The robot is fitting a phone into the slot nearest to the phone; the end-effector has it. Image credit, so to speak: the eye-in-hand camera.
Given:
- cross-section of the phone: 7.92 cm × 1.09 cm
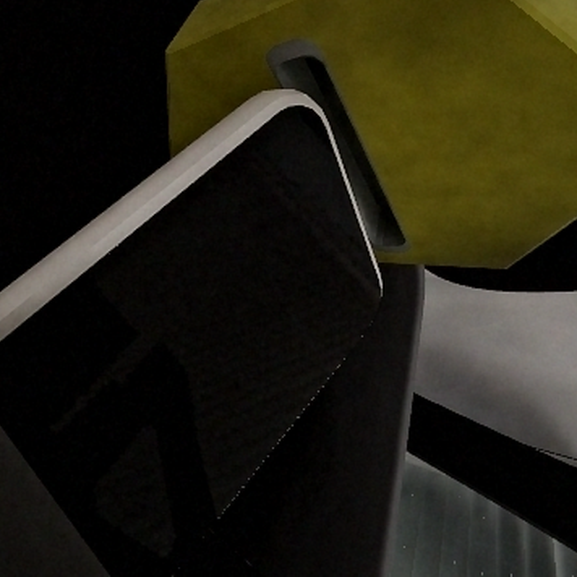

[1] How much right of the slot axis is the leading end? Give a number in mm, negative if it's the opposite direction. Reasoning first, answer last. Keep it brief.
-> Leading end at (345, 201), slot at (351, 171)
Gap along the axis ≈ 10.7 mm
Pushed straight in, it lands at (351, 171)
Its miss has a component of 0.0 px right
Scale that way ≈ 3.74 px/mm
Offset = 0.0 / 3.74 = 0.0 mm
=> 0.0

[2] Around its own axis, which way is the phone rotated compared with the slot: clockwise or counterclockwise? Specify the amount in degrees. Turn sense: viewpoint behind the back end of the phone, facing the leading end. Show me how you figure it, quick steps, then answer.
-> Across its leading end, its midline runs from (331, 198) to (360, 205)
Matched to the slot, that would run from (331, 197) to (360, 205)
So it's rolled about 1° counterclockwise
=> counterclockwise, 1 degree

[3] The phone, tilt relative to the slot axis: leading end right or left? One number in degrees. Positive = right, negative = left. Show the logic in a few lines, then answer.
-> Leading end at (345, 201)
50 mm back along its center line: (212, 338)
If it were straight, that would be at (302, 398)
The difference has a component of 101.8 px left
At about 4.78 px/mm, that's 101.8 / 4.78 = 21.3 mm
Its back end leans asin(21.3 / 50) = 25° that way, so its leading end points right
=> 25
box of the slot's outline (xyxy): [281, 56, 404, 246]
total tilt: 25 degrees
